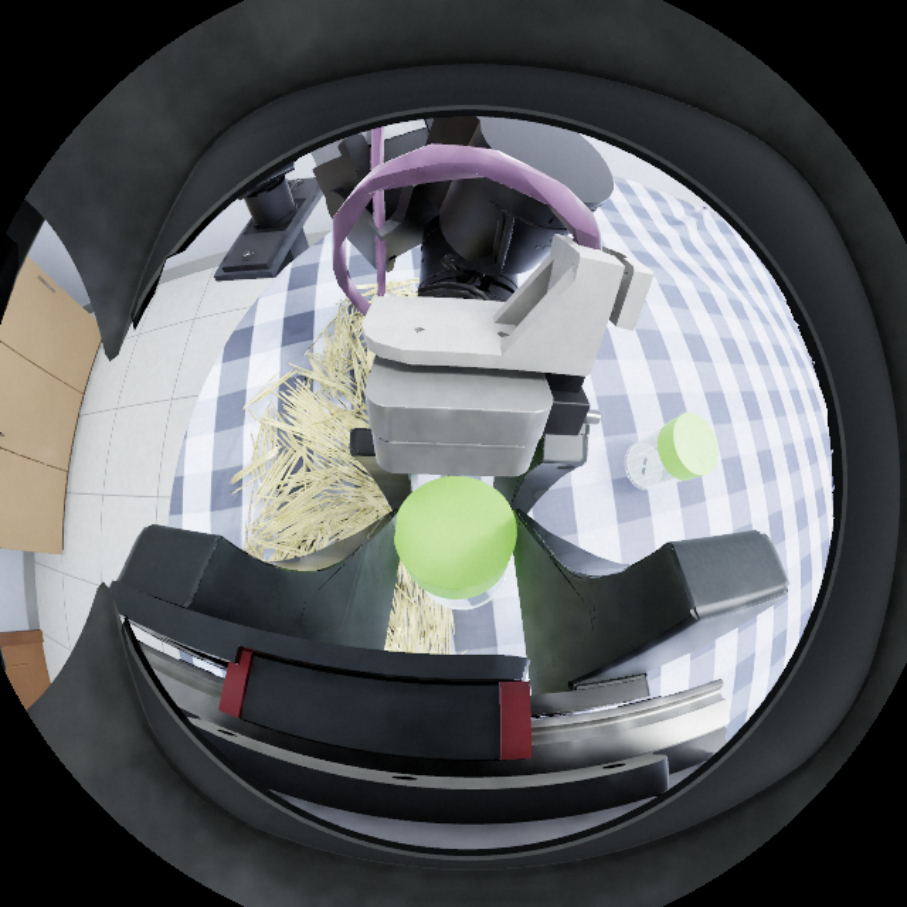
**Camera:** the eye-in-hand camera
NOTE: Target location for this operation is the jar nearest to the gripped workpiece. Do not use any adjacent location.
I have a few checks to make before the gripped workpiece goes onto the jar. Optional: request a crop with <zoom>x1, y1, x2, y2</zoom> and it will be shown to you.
<zoom>340, 430, 570, 660</zoom>
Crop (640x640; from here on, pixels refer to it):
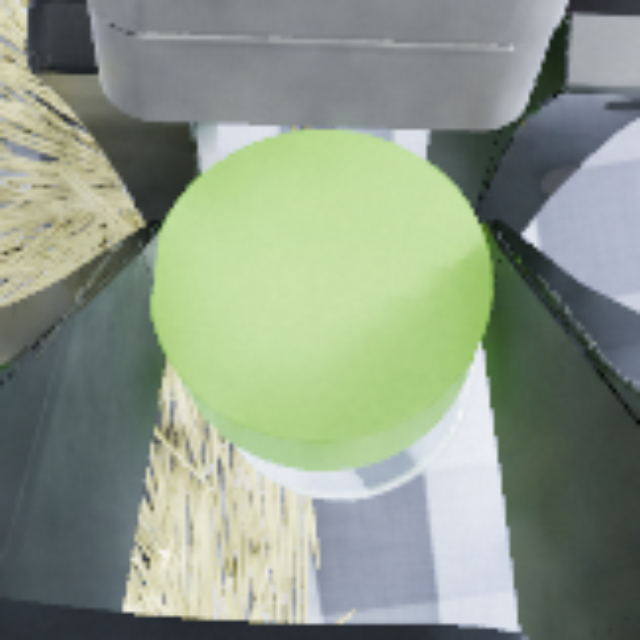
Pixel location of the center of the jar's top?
[345, 373]
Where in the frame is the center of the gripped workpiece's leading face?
[324, 324]
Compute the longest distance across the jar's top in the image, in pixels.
264 px
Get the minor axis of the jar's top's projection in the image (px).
253 px
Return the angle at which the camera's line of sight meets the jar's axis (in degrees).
7°
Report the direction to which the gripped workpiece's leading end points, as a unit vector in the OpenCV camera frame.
[0.04, 0.58, 0.81]
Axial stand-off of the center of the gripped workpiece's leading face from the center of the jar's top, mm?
Can't tell exactly from nearly end-on: probably 6 to 24 mm. A side view would help.
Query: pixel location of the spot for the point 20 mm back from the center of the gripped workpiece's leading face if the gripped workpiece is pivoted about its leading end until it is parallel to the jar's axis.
[334, 326]
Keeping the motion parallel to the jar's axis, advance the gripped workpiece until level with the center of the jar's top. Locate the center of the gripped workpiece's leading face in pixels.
[319, 324]
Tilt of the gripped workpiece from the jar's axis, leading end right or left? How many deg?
Right, 6°
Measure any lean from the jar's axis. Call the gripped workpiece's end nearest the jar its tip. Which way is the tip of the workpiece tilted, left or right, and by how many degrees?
Right, 6 degrees
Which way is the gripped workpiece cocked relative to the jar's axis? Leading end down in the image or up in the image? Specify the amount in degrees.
Down, 21°
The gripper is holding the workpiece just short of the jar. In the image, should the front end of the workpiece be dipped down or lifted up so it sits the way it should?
up
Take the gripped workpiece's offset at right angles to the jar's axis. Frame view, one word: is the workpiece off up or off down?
up
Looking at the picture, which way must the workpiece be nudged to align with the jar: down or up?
Down
